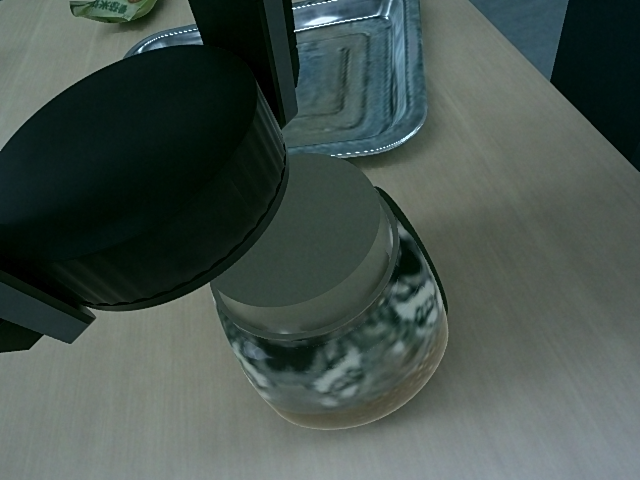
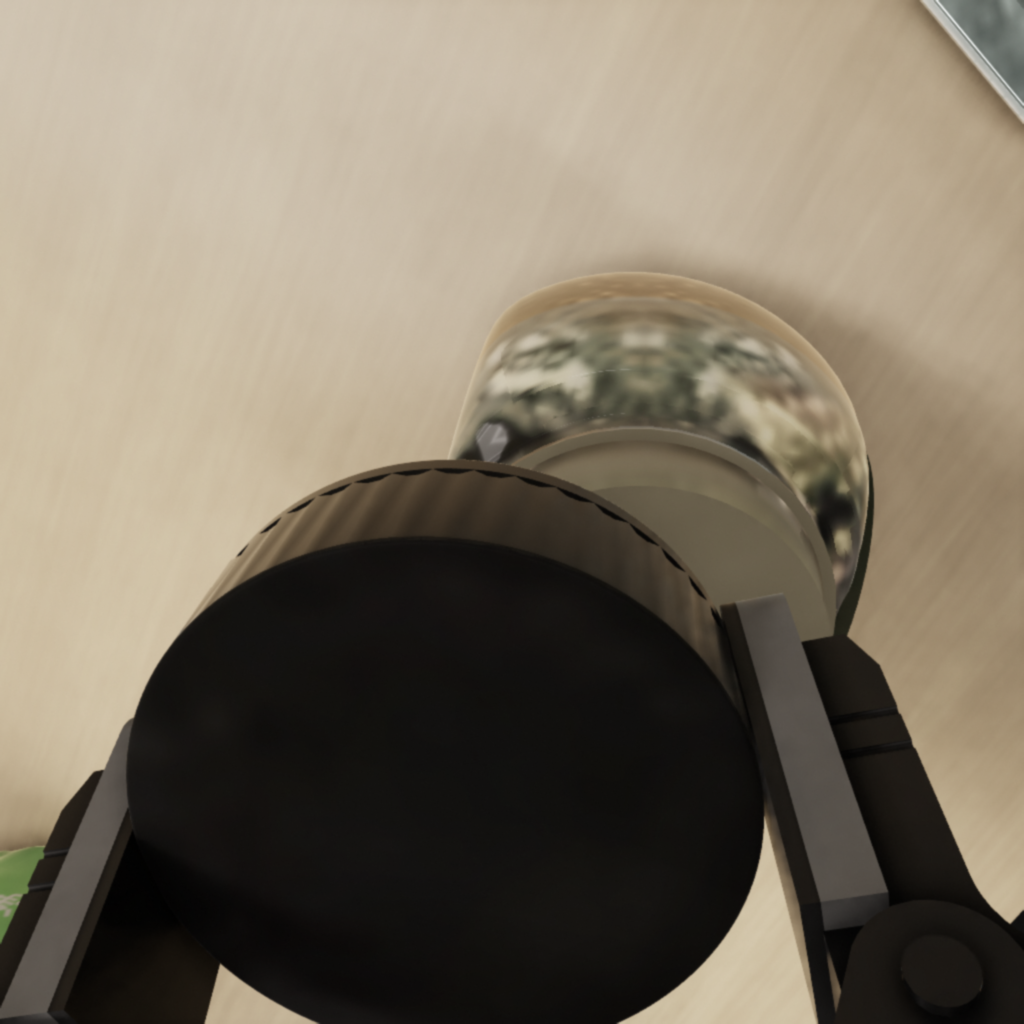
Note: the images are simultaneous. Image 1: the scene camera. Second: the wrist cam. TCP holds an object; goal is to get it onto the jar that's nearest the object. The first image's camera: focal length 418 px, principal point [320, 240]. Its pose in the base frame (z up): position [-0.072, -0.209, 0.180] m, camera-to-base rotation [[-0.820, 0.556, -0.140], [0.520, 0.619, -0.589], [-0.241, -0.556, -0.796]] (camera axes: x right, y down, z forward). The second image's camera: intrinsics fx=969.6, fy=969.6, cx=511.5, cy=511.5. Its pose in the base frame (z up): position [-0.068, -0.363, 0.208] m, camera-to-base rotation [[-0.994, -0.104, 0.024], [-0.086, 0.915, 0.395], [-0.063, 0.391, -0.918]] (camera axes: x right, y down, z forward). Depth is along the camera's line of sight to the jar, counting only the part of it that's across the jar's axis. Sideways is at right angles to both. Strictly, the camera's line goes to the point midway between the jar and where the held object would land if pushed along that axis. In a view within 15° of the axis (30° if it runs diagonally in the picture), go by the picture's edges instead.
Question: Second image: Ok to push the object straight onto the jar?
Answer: Not yet. Shift the object 21.6 mm right and 8.1 mm away from the camera. Then push it straight on.
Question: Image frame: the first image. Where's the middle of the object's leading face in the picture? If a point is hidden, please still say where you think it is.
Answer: [166, 193]
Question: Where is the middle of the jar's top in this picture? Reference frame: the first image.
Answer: [286, 221]
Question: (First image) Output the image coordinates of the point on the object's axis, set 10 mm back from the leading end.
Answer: [143, 164]
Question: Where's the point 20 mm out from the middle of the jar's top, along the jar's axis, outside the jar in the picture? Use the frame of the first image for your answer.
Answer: [262, 174]
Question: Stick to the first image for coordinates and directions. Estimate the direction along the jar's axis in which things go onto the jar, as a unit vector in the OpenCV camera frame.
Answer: [0.24, 0.56, 0.80]
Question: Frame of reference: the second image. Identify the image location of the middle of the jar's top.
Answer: [634, 665]
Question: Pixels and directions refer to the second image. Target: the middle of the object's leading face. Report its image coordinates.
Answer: [463, 715]
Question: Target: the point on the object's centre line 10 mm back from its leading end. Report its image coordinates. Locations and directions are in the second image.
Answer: [453, 769]
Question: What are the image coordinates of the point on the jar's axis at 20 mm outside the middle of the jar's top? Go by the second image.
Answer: [643, 751]
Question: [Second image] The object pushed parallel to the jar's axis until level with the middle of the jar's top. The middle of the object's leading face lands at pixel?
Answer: [483, 608]
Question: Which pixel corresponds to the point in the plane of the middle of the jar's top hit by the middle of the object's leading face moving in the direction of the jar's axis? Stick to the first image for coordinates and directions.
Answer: [213, 249]
